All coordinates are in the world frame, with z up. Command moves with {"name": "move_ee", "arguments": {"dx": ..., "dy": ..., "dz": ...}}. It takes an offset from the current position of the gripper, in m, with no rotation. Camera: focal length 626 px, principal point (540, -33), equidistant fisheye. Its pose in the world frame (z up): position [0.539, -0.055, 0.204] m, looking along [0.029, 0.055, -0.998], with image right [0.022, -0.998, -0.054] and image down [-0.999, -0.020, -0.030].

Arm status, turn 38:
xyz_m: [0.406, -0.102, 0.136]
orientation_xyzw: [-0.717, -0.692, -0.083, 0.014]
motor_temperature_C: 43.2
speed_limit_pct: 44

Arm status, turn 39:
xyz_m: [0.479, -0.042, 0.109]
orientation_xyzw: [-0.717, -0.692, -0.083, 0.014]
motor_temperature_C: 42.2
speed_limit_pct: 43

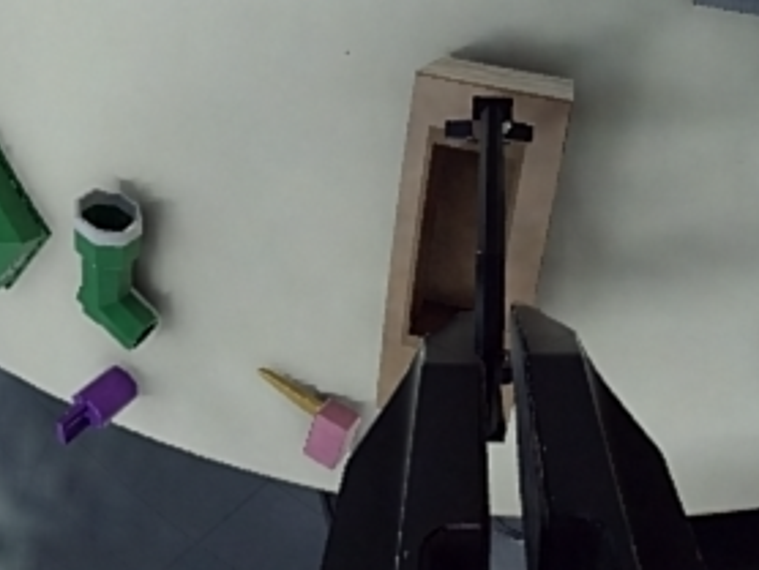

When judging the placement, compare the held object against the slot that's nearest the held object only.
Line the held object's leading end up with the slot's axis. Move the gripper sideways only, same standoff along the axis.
{"name": "move_ee", "arguments": {"dx": -0.012, "dy": 0.010, "dz": 0.000}}
